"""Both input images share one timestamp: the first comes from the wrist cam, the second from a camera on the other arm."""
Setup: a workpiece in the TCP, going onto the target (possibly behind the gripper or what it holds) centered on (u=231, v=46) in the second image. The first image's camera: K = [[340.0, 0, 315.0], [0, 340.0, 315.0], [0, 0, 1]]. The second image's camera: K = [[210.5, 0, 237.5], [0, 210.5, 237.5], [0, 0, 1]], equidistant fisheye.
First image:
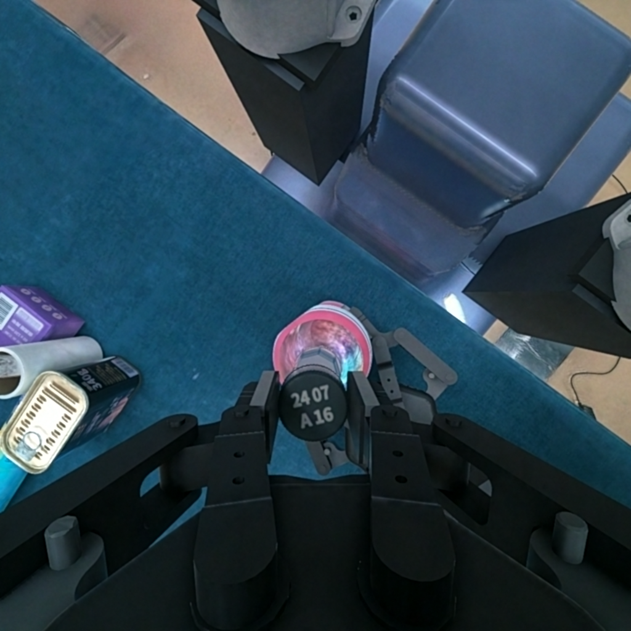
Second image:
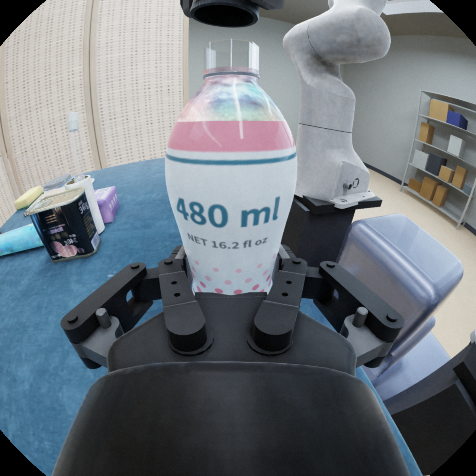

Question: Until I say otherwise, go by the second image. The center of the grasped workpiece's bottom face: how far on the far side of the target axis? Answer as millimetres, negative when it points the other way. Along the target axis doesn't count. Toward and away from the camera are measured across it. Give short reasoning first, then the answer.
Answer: The second image: leading end at [223, 16], target at [231, 46]
The first image: leading end at [312, 396], target at [315, 376]
Let g be the gap along the axis, d the offset away from the second image's camera, and s the offset to the right in the second image
s ≈ -3.6 mm
In the second image it looks 16.0 mm out along the axis: 0.96 g - 0.29 d = 16.0
In the first image it looks 1.6 mm across the axis (right is positive): -0.84 d + 0.55 s = 1.6
Solving: g = 15.4 mm, d = -4.3 mm
Final answer: -4.3
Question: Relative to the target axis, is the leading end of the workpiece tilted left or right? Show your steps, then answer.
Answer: Leading end at [223, 16]
10 mm back along its center line: [226, 0]
If it were straight, that would be at [224, 0]
The difference has a component of 2.7 px right
At about 2.2 px/mm, that's 2.7 / 2.2 = 1.2 mm
Its tail end leans asin(1.2 / 10) = 7° that way, so its leading end points left
Final answer: left
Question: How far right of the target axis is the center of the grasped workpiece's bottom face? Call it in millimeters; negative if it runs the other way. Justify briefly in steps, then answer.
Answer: Leading end at [223, 16], target at [231, 46]
Gap along the axis ≈ 15.4 mm
Pushed straight on, it lands at [223, 43]
Its miss has a component of 7.8 px left
Scale that way ≈ 2.19 px/mm
Offset = 7.8 / 2.19 = 3.6 mm
Final answer: -3.6
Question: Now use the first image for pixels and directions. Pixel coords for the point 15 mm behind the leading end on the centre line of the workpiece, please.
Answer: [313, 404]
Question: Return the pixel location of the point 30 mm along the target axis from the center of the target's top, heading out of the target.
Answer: [310, 394]
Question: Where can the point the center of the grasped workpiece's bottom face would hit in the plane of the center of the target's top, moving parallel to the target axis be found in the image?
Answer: [315, 387]
